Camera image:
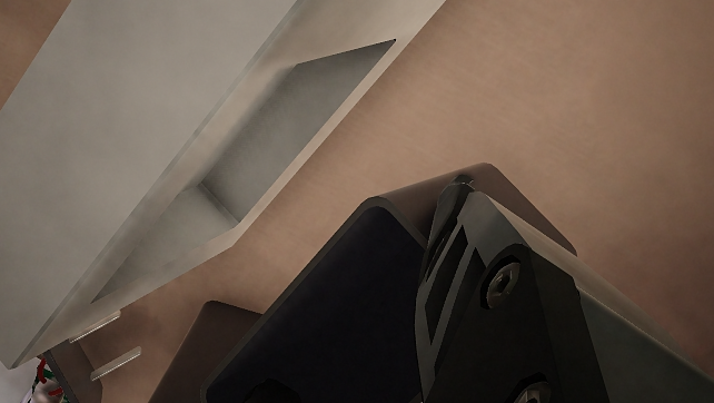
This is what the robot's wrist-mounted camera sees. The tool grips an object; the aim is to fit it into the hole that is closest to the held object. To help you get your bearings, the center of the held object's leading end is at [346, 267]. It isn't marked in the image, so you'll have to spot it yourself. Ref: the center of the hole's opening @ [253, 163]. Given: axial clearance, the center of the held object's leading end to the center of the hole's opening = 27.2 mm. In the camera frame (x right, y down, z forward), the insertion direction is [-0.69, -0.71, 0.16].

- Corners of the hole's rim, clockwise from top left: [278, 68], [398, 37], [236, 226], [89, 304]
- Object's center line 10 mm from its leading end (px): [381, 307]
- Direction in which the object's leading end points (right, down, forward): [-0.65, -0.71, 0.27]
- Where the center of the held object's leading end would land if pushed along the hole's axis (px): [249, 166]

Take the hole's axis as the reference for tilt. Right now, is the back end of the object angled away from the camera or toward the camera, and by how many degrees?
Toward the camera, 7 degrees

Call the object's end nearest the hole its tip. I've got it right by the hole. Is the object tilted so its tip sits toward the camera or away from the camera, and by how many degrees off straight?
Tip away from the camera, 7°

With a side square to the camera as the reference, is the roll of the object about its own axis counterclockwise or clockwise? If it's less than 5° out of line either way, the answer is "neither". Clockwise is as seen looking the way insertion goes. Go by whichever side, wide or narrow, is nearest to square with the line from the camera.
Counterclockwise

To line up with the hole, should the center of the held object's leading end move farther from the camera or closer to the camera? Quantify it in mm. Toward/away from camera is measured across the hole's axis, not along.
0.3 mm farther

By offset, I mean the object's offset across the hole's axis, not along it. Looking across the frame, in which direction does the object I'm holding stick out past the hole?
To the left.
